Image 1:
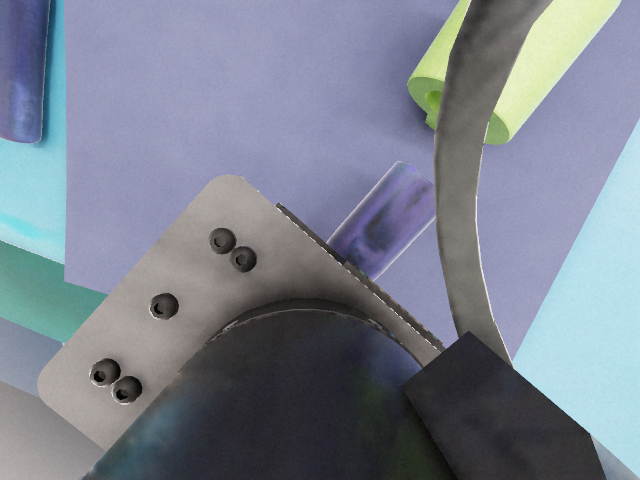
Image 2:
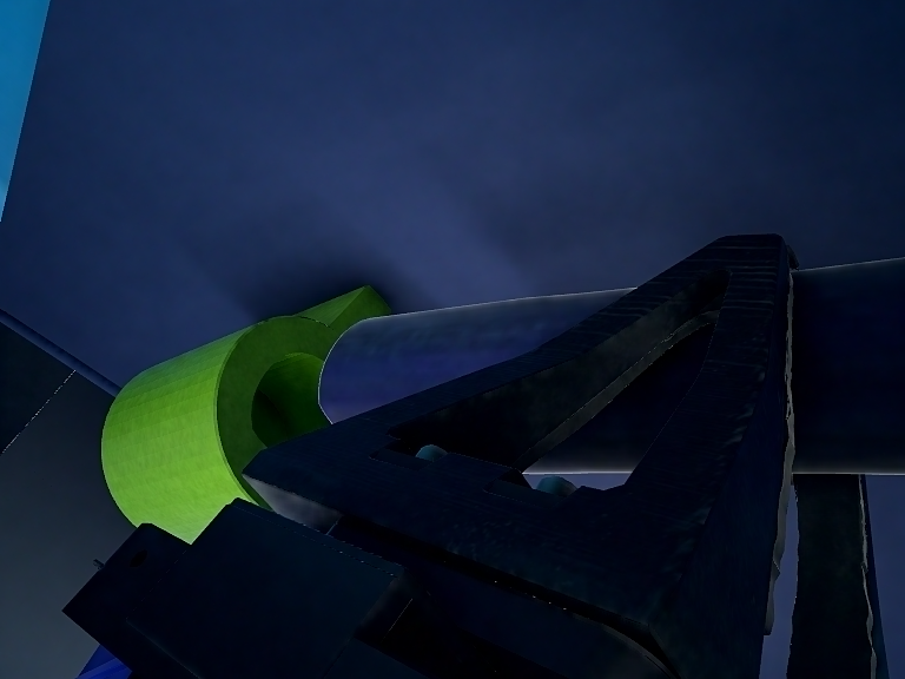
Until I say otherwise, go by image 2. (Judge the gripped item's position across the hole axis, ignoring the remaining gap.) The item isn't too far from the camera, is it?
No, it isn't.

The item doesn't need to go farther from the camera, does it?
Yes, it does.

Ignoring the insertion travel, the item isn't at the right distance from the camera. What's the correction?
Move it farther from the camera.

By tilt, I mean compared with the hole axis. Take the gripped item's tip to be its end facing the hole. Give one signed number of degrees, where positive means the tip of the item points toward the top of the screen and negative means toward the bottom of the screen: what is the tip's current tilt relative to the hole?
9

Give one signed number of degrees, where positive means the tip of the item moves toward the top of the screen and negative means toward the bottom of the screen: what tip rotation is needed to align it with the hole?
-9
